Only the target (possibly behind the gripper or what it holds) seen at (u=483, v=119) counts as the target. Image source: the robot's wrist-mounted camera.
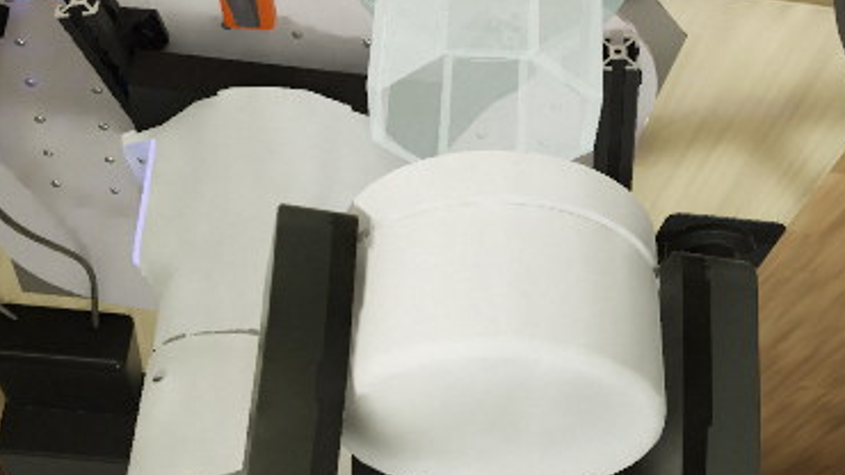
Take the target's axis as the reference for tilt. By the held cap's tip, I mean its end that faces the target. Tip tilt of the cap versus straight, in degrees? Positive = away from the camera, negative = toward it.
+5°
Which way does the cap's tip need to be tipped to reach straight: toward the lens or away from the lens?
Toward the lens, by 5°.
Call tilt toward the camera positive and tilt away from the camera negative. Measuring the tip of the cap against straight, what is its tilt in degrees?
-5°
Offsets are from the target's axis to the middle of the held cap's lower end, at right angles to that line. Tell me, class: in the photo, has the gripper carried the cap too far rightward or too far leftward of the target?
It has carried it too far rightward.
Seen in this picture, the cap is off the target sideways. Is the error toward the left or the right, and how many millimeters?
Toward the right, 1.8 mm
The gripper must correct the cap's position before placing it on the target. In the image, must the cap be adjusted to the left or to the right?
To the left
